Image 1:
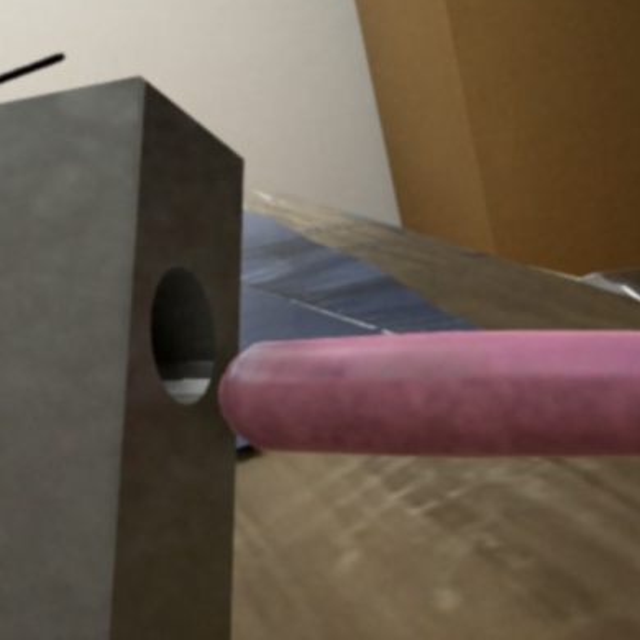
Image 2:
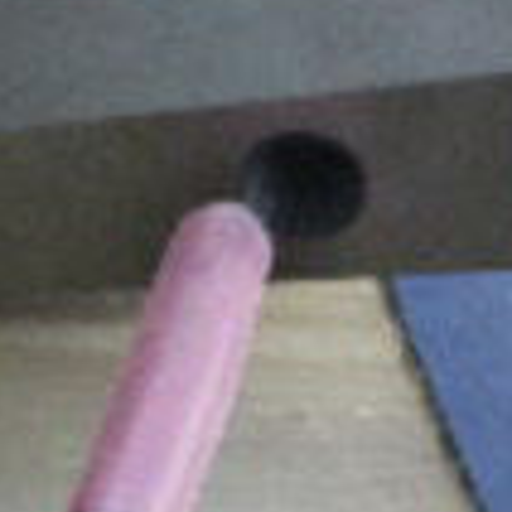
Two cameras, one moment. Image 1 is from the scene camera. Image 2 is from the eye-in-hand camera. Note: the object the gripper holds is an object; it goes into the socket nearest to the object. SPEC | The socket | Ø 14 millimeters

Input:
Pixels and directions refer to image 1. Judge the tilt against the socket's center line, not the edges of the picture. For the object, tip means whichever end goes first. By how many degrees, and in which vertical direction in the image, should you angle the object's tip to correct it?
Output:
2° down

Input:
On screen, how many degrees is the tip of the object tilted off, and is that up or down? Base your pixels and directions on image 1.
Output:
2°, up

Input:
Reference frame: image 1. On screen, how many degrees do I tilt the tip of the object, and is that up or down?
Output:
2°, down

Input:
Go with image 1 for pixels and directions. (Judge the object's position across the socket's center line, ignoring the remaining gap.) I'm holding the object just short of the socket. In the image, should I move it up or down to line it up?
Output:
up

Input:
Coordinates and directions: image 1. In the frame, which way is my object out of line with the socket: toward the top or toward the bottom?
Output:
bottom

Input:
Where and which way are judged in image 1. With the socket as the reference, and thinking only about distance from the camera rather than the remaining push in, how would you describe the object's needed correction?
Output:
Further from the camera
